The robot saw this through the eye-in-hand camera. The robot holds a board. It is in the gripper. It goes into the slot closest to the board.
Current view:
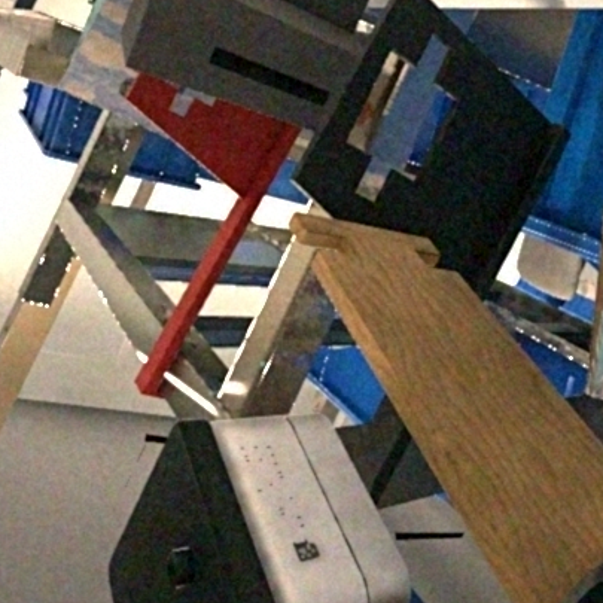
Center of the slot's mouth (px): (273, 78)
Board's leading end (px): (363, 232)
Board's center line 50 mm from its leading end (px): (418, 307)
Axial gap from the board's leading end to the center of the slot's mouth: 155.6 mm
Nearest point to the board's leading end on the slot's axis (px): (350, 246)
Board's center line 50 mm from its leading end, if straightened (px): (404, 316)
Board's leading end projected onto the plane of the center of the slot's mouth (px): (281, 67)
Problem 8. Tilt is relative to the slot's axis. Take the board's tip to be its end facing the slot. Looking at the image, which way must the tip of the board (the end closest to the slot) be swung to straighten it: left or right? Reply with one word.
right
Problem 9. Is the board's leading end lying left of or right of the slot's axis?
Right
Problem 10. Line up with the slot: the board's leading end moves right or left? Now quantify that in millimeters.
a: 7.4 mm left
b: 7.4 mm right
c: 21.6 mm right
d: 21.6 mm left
a
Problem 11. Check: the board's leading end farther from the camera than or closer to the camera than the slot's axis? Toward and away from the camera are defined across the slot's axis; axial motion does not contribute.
Closer
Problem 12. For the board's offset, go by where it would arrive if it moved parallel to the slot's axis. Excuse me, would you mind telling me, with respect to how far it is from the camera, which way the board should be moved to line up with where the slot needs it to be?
Farther from the camera
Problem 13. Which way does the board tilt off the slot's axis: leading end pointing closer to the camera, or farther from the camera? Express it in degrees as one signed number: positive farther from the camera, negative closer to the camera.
1
